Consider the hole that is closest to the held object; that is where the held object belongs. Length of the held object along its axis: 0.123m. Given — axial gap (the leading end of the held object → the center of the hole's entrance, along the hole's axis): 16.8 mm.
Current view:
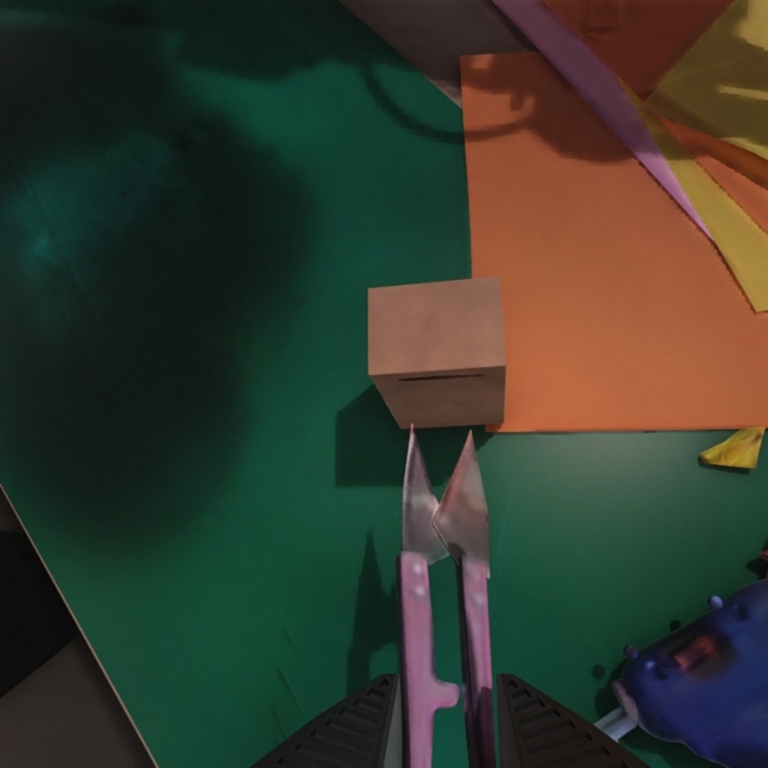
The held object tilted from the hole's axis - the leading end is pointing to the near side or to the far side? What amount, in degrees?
13° to the far side
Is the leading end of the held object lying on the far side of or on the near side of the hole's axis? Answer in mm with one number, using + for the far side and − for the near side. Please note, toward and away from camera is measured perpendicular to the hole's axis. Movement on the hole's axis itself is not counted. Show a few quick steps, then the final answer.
Leading end at [441, 427], hole at [441, 377]
Gap along the axis ≈ 16.8 mm
Pushed straight in, it lands at [439, 377]
Its miss has a component of 0.2 px to the far side
Scale that way ≈ 1.01 px/mm
Offset = 0.2 / 1.01 = 0.2 mm
So: 0.2
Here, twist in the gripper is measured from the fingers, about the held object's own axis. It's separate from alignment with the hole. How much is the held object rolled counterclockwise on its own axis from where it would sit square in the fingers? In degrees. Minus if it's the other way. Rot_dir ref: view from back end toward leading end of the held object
-20
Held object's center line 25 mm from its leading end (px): [445, 501]
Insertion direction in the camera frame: [-0.01, -0.95, 0.32]
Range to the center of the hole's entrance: 20.3 cm
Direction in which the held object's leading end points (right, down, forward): [0.01, -0.85, 0.53]
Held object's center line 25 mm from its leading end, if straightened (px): [445, 506]
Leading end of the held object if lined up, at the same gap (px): [443, 426]
